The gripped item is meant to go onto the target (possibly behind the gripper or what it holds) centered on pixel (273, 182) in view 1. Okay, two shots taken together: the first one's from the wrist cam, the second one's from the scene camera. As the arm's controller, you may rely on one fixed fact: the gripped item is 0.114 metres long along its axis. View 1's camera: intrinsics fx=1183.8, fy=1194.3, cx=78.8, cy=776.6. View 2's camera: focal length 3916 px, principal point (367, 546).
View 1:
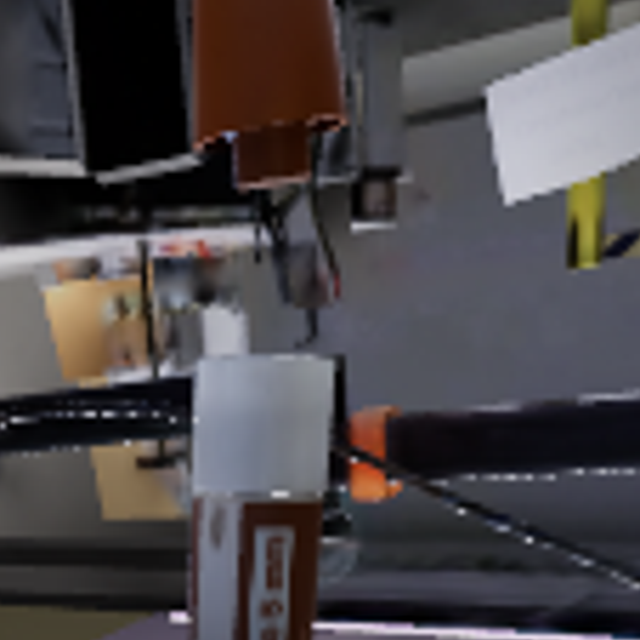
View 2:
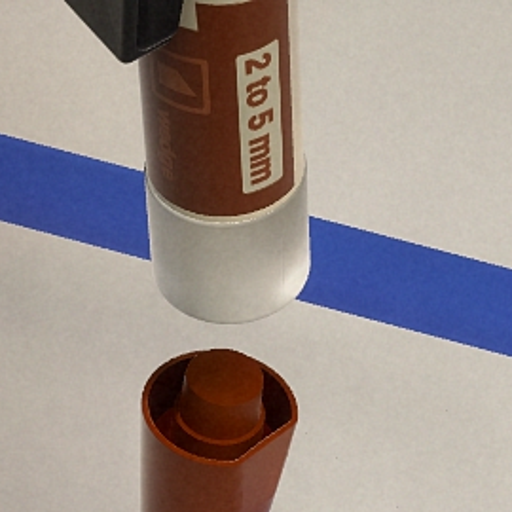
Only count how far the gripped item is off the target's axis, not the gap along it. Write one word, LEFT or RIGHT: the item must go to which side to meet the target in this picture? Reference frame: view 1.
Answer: RIGHT
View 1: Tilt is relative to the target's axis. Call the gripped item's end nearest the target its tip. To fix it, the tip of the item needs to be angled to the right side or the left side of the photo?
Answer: It needs to be angled to the left side.
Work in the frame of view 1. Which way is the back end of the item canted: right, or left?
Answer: It's canted left.
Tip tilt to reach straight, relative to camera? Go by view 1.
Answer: 4° toward the camera.
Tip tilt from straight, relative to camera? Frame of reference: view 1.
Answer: 4° away from the camera.
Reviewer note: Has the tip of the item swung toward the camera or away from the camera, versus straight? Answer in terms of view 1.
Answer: The tip has swung 4° away from the camera.
